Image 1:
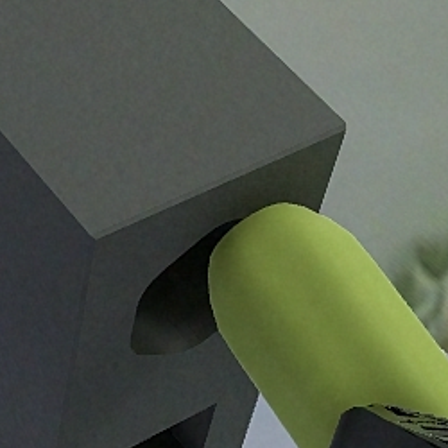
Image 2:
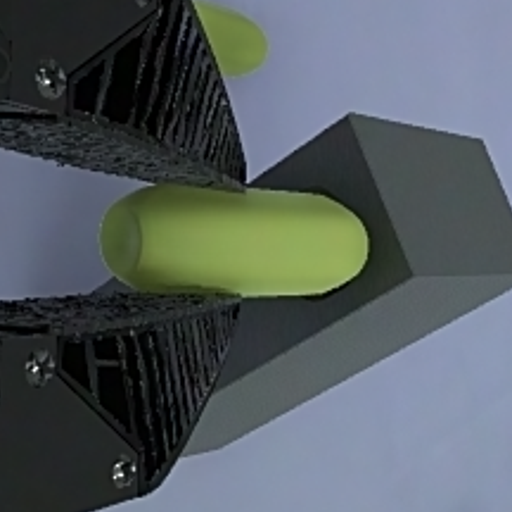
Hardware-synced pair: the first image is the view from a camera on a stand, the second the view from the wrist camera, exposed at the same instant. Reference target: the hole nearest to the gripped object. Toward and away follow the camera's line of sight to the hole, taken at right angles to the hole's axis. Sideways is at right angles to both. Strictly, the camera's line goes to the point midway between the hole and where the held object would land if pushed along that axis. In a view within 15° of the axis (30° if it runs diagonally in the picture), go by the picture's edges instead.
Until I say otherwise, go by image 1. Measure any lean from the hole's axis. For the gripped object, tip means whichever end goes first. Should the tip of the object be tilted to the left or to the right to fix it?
The tip should be tilted to the left.
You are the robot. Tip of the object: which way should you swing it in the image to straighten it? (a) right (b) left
b
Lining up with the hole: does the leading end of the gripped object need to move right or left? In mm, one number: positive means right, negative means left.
-8.8
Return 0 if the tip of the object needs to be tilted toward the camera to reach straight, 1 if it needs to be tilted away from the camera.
1
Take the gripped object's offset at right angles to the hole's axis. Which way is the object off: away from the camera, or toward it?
toward
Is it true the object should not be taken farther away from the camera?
No
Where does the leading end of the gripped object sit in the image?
(252, 236)
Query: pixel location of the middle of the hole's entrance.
(207, 288)
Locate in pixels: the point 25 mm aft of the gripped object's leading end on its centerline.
(362, 389)
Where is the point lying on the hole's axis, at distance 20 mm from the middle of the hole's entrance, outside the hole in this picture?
(302, 395)
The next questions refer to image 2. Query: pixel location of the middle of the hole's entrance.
(314, 244)
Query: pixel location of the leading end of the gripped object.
(347, 245)
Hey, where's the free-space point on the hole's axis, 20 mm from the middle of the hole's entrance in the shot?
(247, 242)
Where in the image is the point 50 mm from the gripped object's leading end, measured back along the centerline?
(132, 239)
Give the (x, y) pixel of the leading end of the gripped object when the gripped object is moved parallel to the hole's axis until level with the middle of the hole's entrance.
(350, 245)
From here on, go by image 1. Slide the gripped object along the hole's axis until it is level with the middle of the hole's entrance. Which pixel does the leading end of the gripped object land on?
(247, 231)
